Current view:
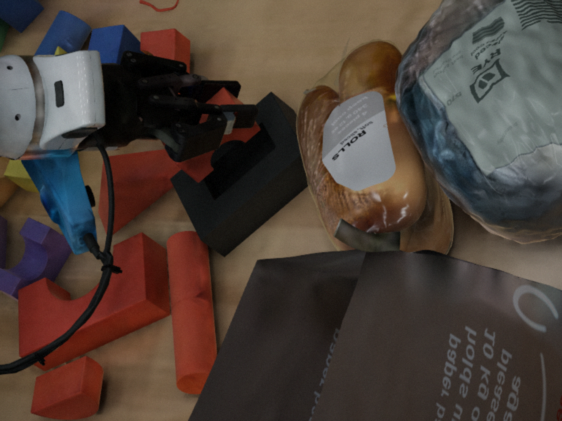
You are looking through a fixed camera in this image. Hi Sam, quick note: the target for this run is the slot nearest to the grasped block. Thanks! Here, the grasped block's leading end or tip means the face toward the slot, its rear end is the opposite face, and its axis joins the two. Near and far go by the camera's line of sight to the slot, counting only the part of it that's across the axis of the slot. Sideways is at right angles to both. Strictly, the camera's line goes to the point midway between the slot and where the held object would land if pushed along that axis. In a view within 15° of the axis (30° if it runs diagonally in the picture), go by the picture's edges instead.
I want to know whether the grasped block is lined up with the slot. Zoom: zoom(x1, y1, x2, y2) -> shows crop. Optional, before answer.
zoom(150, 90, 310, 250)
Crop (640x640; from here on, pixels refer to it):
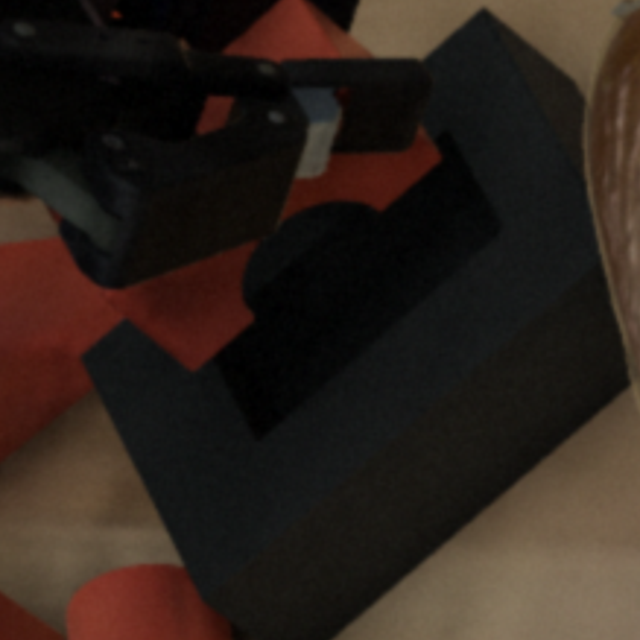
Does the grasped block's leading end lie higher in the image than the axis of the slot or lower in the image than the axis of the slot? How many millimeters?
3.2 mm higher
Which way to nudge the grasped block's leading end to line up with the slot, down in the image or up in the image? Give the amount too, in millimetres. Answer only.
3.2 mm down
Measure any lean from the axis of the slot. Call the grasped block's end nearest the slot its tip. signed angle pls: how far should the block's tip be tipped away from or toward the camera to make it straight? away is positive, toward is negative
-4°
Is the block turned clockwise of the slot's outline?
No.
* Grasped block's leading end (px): [286, 216]
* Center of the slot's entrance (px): [352, 285]
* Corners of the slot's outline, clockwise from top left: [202, 339], [447, 127], [504, 229], [256, 443]
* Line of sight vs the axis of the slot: 47 degrees
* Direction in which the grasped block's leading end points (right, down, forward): [0.51, 0.43, 0.75]
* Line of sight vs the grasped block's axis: 44 degrees
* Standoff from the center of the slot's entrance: 28.5 mm
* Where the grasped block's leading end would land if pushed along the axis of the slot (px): [360, 273]
